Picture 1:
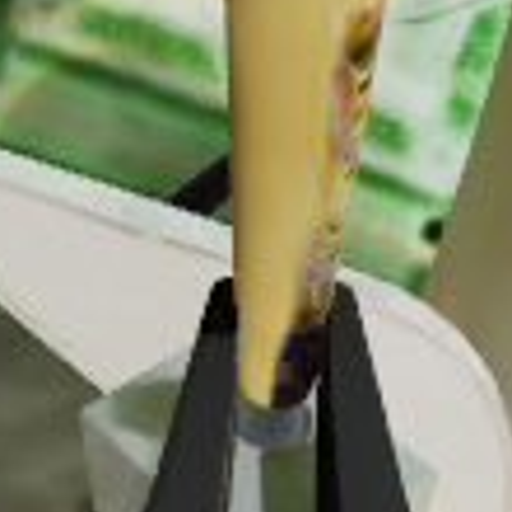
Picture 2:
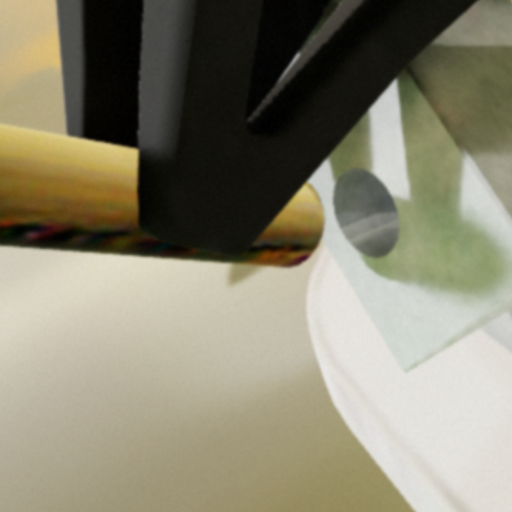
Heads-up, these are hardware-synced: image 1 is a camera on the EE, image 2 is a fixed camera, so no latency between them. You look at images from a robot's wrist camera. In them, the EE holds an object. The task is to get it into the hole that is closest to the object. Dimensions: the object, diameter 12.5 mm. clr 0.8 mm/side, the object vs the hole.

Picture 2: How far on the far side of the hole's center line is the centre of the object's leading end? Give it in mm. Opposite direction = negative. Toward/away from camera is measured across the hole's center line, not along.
-1
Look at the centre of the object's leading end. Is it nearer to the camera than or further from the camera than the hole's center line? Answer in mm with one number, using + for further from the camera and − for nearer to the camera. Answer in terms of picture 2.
-1
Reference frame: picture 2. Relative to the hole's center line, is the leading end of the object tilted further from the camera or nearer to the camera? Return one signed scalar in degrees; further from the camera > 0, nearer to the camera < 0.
13
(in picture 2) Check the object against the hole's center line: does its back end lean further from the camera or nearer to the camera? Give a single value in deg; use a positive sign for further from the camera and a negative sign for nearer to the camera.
-13
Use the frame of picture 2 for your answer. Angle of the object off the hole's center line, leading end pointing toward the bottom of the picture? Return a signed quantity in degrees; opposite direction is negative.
20
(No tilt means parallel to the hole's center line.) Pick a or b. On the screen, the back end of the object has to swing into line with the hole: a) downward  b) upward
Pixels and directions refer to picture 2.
a
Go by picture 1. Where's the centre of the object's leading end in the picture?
(276, 374)
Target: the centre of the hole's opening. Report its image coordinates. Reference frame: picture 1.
(271, 417)
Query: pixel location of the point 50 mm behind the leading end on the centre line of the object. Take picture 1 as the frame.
(289, 212)
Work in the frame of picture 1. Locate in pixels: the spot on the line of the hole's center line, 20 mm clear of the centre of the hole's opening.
(278, 331)
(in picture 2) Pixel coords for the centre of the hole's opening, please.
(365, 213)
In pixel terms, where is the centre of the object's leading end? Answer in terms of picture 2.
(295, 223)
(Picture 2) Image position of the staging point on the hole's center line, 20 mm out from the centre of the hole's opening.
(260, 256)
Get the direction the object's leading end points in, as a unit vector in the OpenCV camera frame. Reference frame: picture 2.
[0.59, 0.15, 0.79]
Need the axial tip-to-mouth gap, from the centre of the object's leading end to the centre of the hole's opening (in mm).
13 mm
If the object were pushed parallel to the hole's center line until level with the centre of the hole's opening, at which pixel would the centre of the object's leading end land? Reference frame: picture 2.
(363, 196)
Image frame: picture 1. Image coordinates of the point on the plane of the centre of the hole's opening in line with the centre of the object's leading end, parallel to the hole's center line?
(272, 430)
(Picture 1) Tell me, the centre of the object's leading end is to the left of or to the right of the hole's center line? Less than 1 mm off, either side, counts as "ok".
ok
